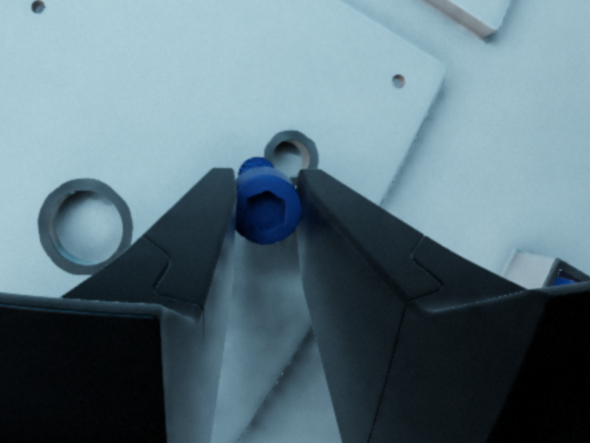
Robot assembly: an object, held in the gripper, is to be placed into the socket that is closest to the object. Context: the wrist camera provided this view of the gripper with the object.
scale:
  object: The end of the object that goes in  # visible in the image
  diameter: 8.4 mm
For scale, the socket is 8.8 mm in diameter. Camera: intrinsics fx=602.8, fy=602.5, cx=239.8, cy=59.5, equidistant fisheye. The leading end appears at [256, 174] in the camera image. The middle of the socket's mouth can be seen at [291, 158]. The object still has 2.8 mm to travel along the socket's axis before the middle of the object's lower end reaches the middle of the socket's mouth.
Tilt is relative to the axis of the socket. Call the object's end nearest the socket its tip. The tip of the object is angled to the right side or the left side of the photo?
It is angled to the right side.

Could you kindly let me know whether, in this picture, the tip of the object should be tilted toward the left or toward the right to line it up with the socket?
The tip should be tilted toward the left.

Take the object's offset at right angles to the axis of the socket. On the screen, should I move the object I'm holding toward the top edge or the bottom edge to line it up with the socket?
top

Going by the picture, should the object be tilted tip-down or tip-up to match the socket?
tip-down

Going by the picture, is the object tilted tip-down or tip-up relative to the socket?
tip-up

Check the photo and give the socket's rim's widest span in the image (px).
39 px

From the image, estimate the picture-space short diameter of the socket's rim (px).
38 px

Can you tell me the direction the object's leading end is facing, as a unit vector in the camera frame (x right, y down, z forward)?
[-0.03, -0.02, 1.00]

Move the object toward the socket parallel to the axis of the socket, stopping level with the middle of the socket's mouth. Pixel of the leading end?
[255, 174]
